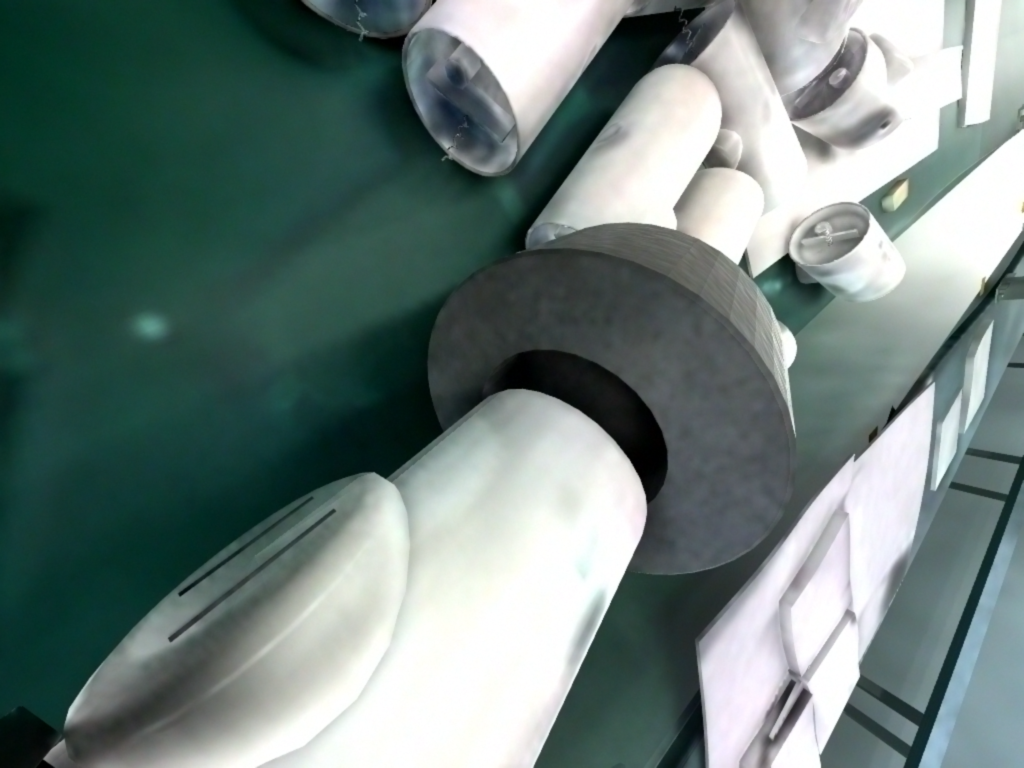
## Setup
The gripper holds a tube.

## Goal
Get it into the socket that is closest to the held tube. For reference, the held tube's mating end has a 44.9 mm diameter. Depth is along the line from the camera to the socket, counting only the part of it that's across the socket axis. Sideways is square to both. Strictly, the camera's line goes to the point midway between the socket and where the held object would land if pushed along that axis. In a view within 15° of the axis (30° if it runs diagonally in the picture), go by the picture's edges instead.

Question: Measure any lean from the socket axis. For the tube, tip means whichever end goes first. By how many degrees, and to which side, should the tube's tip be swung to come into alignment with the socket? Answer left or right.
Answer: 3 degrees, left

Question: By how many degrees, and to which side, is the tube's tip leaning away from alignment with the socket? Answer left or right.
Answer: 3 degrees, right

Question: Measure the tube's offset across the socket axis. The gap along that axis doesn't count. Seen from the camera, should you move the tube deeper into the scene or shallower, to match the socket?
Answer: Shallower

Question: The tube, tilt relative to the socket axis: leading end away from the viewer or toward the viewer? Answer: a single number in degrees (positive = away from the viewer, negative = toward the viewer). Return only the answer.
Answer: -6

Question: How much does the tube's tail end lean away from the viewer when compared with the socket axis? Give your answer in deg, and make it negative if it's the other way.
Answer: 6
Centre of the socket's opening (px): (561, 440)
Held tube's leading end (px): (554, 465)
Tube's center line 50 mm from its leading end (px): (372, 690)
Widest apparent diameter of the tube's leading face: 194 px
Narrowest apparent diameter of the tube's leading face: 108 px
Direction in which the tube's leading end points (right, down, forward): [0.60, -0.50, 0.62]
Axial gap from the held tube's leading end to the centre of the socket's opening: 0.3 cm
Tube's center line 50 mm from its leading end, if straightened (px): (387, 708)
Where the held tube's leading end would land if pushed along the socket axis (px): (559, 458)
